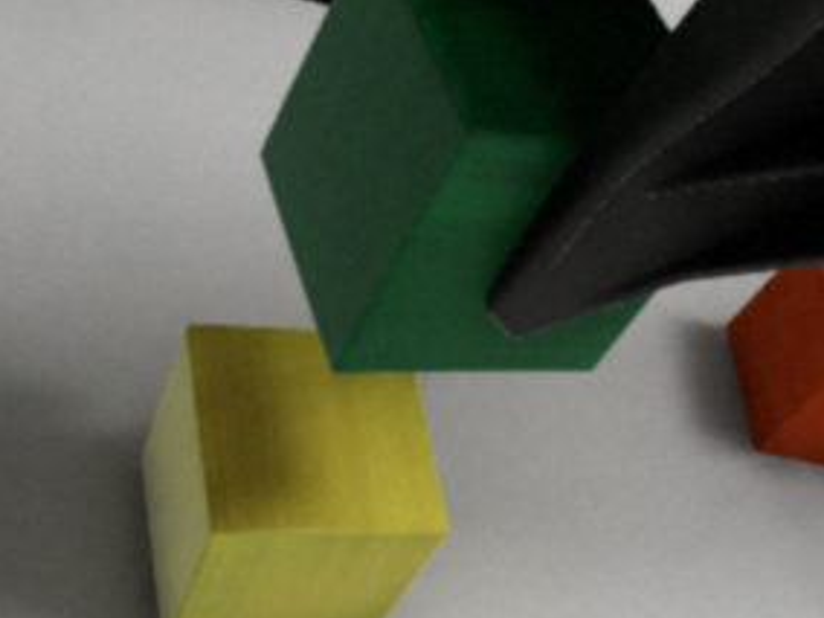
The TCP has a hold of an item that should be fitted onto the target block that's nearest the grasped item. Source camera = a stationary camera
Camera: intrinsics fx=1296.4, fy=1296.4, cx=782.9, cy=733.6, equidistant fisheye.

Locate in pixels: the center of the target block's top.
(317, 424)

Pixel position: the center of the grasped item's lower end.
(424, 261)

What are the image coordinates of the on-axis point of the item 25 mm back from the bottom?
(489, 156)

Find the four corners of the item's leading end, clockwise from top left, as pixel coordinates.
(257, 153), (500, 172), (593, 374), (330, 377)

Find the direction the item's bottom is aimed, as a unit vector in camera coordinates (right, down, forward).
[-0.58, 0.43, 0.69]

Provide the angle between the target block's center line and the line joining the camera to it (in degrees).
39 deg

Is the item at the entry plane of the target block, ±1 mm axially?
no

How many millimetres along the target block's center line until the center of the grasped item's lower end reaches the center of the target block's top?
54.0 mm

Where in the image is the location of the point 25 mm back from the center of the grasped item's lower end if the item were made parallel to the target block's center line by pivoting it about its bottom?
(485, 161)

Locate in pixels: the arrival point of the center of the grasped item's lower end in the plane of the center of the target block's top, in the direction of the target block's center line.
(324, 436)

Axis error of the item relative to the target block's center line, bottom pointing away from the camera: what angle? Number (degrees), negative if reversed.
-4

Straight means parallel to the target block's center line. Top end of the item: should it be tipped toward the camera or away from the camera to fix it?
toward

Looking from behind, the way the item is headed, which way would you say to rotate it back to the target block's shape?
Clockwise.

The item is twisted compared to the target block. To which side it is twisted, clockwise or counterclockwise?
Counterclockwise

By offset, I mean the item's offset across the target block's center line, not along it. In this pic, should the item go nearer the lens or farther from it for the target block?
Farther

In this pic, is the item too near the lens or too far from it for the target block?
Too near

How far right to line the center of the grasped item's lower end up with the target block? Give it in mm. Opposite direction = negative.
-2.4

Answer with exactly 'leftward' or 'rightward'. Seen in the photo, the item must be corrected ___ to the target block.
leftward

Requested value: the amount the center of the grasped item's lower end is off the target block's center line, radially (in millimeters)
3.0 mm

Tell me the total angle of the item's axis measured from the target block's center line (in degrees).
4 deg
